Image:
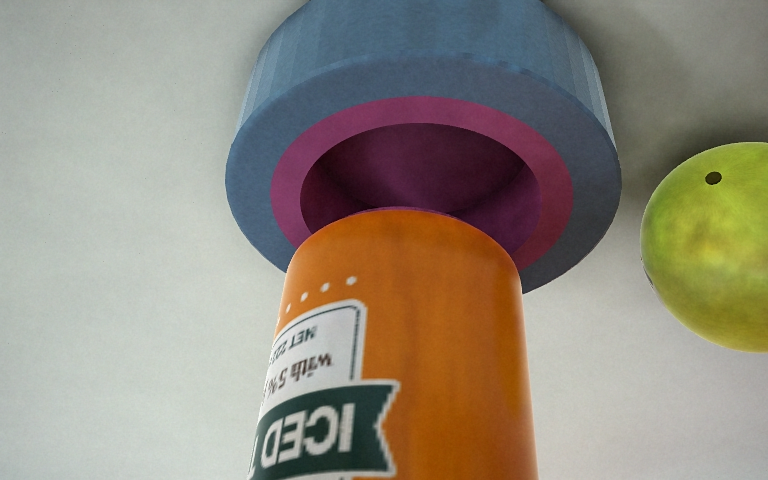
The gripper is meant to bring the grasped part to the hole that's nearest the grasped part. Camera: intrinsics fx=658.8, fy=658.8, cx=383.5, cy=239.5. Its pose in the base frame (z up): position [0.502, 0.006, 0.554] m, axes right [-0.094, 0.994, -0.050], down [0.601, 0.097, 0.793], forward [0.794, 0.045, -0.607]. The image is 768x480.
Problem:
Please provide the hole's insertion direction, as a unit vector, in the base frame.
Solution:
[0.00, 0.00, -1.00]
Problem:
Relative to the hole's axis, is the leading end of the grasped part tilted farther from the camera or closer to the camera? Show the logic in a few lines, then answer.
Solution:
If it were straight, the grasped part would be seen about 55° from end-on
It's seen about 53° from end-on
Its back end leans 55 - 53 = 2° closer to the camera, so its leading end points farther from the camera
Answer: Farther
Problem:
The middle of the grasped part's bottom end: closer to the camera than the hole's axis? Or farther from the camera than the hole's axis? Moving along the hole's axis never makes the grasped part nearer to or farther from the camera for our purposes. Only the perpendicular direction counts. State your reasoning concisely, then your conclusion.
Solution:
Leading end at [403, 270], hole at [419, 212]
Gap along the axis ≈ 12.5 mm
Pushed straight in, it lands at [405, 231]
Its miss has a component of 19.1 px farther from the camera
Scale that way ≈ 2.46 px/mm
Offset = 19.1 / 2.46 = 7.8 mm
Answer: Farther
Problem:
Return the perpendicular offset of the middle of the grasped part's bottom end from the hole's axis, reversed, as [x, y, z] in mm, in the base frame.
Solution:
[-8.1, 2.7, 0.0]
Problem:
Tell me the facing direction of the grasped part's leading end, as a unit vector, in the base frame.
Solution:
[0.04, 0.01, -1.00]
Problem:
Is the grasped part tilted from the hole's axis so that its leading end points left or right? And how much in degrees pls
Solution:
Right, 1°
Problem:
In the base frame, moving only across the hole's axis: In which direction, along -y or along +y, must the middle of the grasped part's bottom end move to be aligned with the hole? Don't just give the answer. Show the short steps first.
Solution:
Move right ≈ 3.5 mm, along [-0.11, 0.99, 0.00]
Move farther from the camera ≈ -7.8 mm, along [0.99, 0.11, 0.00]
y: 3.5 × 0.99 + -7.8 × 0.11 = 2.6 mm
Answer: +y
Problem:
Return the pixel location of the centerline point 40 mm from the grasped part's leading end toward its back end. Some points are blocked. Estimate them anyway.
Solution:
[395, 421]
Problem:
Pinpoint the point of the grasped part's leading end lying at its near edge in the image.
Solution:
[404, 203]
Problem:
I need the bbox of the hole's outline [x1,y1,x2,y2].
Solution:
[299, 123, 541, 279]
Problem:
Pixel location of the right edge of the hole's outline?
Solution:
[540, 215]
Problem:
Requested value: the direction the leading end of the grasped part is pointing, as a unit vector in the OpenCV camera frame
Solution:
[0.06, -0.77, 0.64]
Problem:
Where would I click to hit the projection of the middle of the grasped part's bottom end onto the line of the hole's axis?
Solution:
[418, 252]
